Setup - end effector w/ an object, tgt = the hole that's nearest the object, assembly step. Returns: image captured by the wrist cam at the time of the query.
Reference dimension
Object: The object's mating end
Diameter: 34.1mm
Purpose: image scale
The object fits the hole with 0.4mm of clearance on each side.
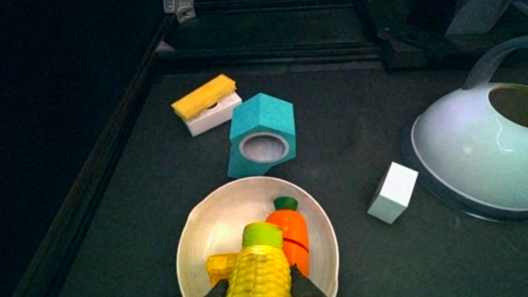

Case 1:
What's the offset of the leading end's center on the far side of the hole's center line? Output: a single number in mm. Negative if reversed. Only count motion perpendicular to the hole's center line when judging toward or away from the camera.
-2

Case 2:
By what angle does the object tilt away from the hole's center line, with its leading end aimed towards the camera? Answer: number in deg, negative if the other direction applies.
-2
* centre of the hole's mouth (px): [264, 148]
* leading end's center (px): [262, 229]
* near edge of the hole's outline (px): [264, 134]
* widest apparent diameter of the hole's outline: 42 px
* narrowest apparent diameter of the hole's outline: 26 px
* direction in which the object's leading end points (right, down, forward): [0.03, -0.78, 0.63]
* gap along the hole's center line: 68 mm
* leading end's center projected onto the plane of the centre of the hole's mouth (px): [263, 146]
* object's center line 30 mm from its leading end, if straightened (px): [262, 281]
